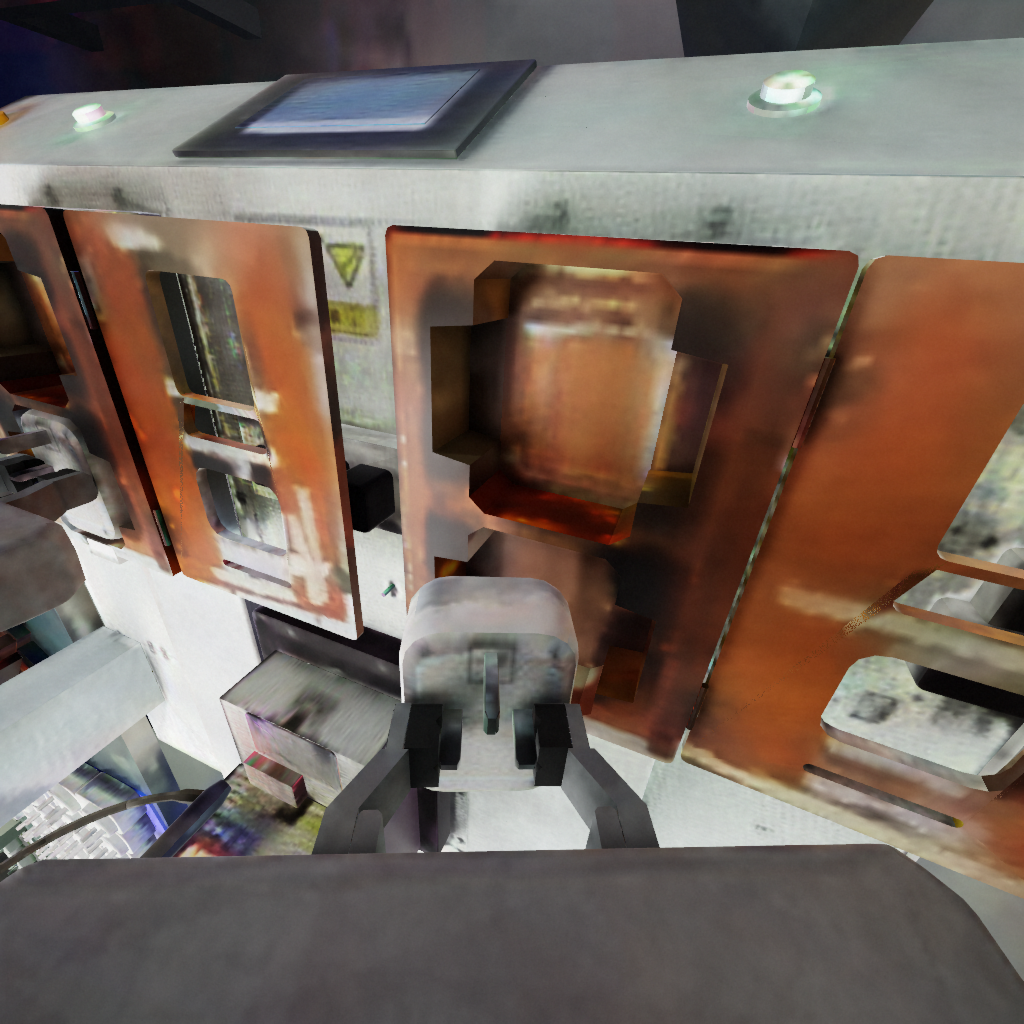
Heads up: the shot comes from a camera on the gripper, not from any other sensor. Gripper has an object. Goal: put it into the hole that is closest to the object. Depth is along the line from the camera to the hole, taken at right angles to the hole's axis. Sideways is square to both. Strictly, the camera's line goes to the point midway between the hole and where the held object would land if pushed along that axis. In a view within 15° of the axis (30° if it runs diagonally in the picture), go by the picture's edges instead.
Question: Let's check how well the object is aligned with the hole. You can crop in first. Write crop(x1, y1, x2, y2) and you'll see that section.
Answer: crop(320, 320, 800, 800)
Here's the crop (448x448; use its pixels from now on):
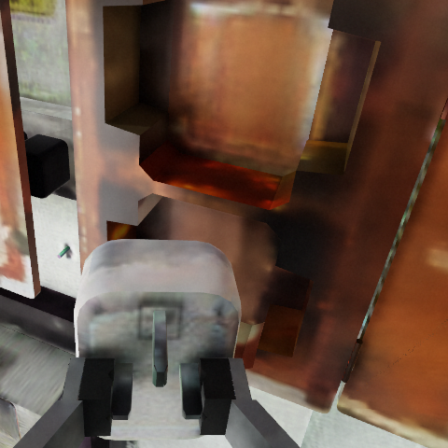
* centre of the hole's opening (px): (197, 287)
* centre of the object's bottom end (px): (155, 313)
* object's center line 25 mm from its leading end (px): (155, 364)
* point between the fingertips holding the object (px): (156, 366)
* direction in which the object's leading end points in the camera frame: [-0.05, -0.47, 0.88]
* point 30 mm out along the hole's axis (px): (172, 336)
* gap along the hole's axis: 21.4 mm
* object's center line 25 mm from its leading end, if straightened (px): (127, 360)
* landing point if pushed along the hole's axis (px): (174, 281)
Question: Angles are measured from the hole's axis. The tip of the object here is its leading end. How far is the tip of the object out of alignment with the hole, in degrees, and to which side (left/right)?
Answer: 22.8 degrees, left
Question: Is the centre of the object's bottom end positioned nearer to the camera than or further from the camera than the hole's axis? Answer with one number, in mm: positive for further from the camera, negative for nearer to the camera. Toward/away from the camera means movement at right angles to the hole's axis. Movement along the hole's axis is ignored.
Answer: +4.1
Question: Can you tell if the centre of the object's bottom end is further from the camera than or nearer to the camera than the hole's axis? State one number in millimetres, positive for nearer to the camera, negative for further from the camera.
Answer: -4.1
